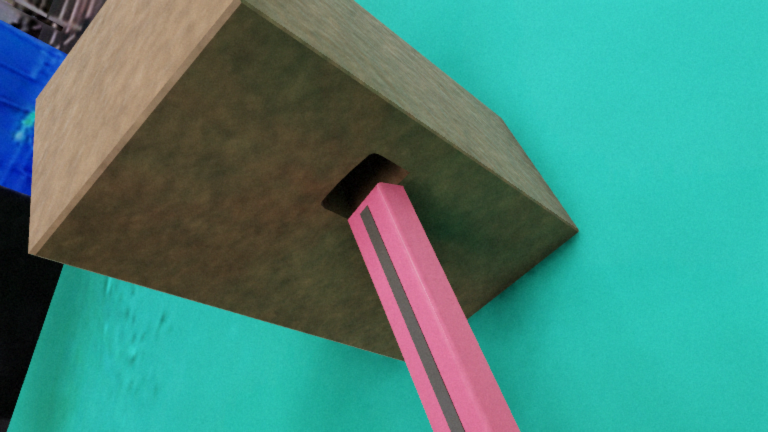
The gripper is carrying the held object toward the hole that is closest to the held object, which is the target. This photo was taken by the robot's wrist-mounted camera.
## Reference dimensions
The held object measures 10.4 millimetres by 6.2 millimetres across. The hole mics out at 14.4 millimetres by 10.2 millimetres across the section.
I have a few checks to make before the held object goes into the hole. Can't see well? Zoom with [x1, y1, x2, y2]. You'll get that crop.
[270, 100, 540, 370]
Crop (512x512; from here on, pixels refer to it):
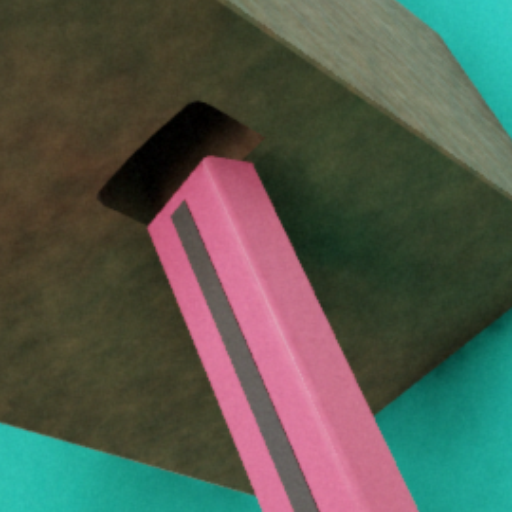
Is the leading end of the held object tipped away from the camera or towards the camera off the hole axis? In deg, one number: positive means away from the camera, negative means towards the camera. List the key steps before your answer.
If it were straight, the held object would be seen about 49° from end-on
It's seen about 56° from end-on
Its back end leans 56 - 49 = 7° away from the camera, so its leading end points towards the camera
So: -7
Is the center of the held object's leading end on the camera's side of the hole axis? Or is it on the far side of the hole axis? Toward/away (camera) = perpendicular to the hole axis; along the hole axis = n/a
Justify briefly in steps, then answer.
Leading end at (196, 195), hole at (177, 167)
Gap along the axis ≈ 2.7 mm
Pushed straight in, it lands at (188, 175)
Its miss has a component of 11.1 px away from the camera
Scale that way ≈ 7.19 px/mm
Offset = 11.1 / 7.19 = 1.5 mm
So: Far side
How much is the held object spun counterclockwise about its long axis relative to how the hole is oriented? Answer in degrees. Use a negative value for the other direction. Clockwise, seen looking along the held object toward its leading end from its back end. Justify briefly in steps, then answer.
Across its leading end, its midline runs from (168, 229) to (227, 158)
Matched to the hole, that would run from (158, 227) to (236, 161)
So it's rolled about 14° counterclockwise
So: 14
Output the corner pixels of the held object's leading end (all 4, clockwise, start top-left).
(201, 154), (252, 162), (192, 232), (142, 226)
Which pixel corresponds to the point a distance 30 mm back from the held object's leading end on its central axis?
(321, 478)
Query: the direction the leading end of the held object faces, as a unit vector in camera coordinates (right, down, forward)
[-0.34, -0.77, 0.54]
